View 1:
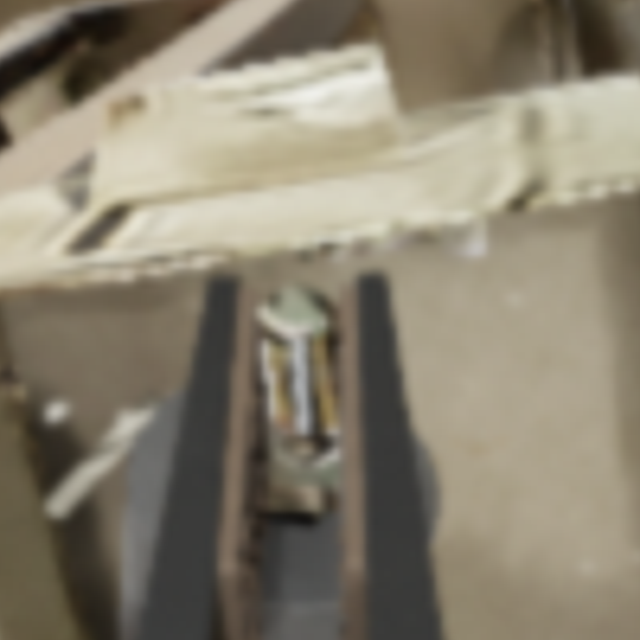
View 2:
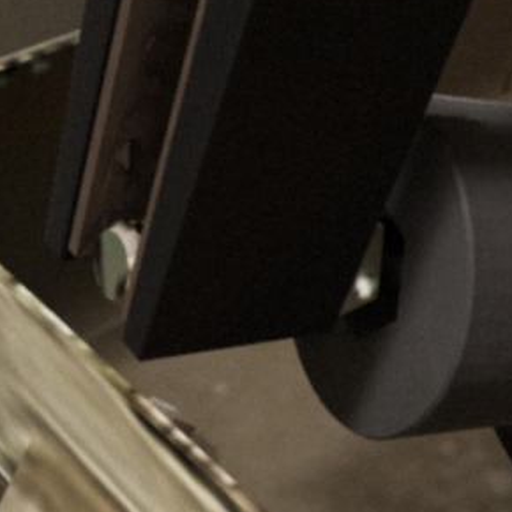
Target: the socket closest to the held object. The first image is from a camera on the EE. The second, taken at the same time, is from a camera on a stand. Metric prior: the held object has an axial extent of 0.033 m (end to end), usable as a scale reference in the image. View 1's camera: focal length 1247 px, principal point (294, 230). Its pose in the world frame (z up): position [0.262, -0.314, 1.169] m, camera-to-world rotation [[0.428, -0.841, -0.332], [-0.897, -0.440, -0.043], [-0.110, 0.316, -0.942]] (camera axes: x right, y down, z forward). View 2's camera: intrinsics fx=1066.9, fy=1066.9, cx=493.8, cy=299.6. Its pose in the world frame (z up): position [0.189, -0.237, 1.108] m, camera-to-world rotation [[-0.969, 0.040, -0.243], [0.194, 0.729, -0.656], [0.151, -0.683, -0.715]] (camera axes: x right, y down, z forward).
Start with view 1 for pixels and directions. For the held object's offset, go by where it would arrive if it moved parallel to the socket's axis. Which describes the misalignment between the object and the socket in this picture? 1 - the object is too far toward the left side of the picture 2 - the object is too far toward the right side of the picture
2
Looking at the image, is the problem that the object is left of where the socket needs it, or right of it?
It's right of it.
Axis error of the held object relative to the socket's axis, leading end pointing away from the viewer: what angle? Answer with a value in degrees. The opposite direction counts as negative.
+3.5
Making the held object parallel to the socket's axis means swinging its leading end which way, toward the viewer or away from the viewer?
Toward
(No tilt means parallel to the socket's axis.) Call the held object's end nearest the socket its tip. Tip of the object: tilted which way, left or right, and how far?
8.9° to the right
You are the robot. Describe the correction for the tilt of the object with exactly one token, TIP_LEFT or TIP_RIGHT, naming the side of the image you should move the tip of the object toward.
TIP_LEFT
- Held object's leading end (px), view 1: (308, 470)
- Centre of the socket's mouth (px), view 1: (285, 474)
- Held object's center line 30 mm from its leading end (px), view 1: (298, 323)
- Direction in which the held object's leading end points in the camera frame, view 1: [0.05, 0.77, 0.64]
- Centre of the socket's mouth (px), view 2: (364, 265)
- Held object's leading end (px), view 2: (345, 250)
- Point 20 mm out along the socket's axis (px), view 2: (222, 265)
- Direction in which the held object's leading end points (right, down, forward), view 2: [0.67, -0.08, 0.73]
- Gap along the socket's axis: 1 mm
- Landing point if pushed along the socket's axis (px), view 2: (354, 250)
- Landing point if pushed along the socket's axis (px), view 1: (307, 477)
